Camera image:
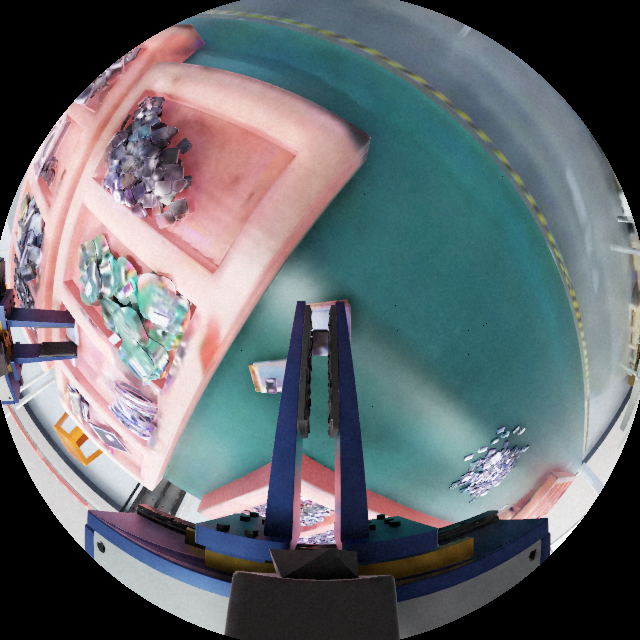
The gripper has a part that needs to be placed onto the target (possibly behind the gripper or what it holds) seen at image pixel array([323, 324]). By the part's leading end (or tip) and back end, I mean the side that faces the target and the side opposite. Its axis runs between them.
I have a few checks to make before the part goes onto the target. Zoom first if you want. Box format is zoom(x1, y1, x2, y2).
zoom(270, 260, 390, 380)
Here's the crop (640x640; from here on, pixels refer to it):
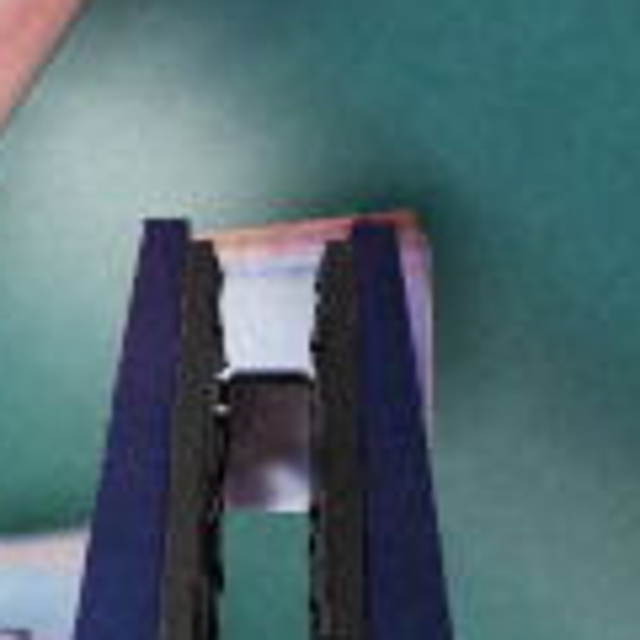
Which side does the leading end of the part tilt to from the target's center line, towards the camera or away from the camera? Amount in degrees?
Unclear from this view: somewhere between 11.0 degrees towards and 29.0 degrees away. A closer look or another angle would help.
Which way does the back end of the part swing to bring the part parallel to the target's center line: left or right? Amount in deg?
Can't tell exactly from this view: probably between 13.0 degrees left and 27.0 degrees right. A closer look or another angle would help.
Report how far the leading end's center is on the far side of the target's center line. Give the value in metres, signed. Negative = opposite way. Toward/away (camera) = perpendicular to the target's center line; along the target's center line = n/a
-0.005
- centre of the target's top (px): [286, 343]
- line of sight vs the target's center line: 17.7 degrees
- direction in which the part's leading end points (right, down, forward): [0.01, -0.29, 0.96]
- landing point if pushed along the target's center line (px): [271, 309]
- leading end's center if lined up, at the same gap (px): [288, 479]
